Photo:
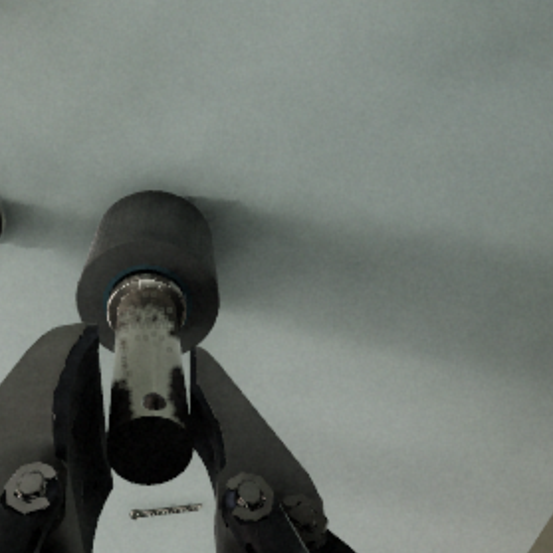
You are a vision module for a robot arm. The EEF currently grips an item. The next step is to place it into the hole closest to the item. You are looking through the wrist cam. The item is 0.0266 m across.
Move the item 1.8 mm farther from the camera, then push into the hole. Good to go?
Not yet. Swing the item's tail end 4° left and 5° farther from the camera, pivoting on its leading end. Then make that move, and slide it straight in.
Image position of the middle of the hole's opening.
x=147, y=303
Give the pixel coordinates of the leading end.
x=146, y=308
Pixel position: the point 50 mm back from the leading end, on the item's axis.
x=149, y=407
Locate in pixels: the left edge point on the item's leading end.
x=107, y=305
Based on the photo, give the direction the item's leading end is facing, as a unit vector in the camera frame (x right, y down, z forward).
[-0.05, -0.33, 0.94]
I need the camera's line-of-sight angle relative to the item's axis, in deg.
29°
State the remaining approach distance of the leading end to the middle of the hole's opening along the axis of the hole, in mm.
5.5 mm
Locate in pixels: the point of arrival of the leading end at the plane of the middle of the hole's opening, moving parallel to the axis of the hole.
x=147, y=299
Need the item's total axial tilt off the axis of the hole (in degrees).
6°
